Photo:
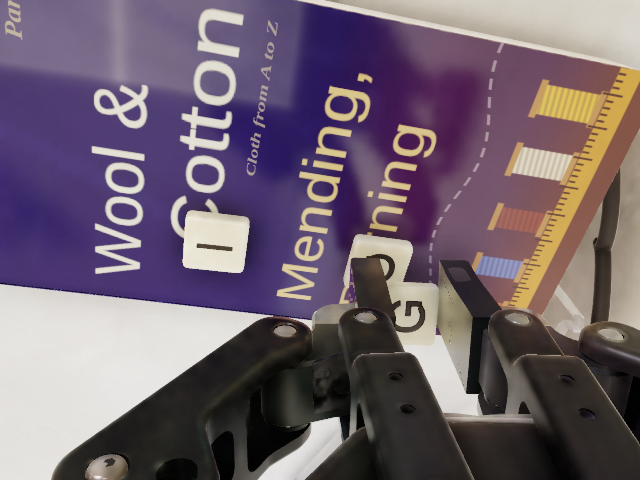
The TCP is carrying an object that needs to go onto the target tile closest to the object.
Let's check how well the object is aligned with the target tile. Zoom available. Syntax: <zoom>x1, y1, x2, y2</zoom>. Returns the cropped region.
<zoom>290, 220, 470, 400</zoom>
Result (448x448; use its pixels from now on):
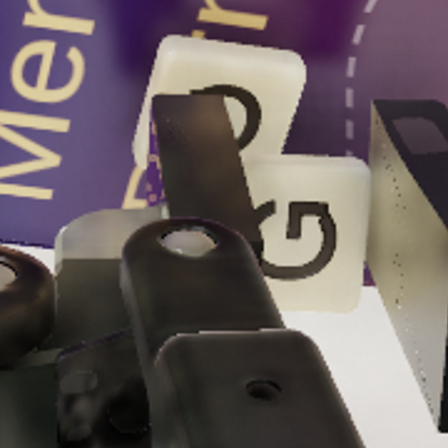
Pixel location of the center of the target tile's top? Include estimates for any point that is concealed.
(220, 121)
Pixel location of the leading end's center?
(283, 227)
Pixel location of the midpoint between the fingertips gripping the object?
(289, 174)
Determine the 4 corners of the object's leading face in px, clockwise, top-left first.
(212, 150), (368, 157), (353, 303), (200, 296)
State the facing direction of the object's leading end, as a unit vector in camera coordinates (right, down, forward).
[-0.01, -0.24, 0.97]
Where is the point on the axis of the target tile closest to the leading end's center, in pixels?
(240, 193)
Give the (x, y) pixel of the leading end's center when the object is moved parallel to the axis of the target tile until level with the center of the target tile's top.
(261, 155)
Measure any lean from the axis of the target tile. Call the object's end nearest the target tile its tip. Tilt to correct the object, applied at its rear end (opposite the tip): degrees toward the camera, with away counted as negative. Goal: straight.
-19°
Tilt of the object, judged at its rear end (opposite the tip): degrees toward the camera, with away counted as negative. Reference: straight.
19°
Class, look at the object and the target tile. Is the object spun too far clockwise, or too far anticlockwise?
anticlockwise
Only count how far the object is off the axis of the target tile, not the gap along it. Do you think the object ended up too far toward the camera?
No
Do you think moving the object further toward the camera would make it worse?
No
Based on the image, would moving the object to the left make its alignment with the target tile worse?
No
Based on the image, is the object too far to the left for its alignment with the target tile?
No
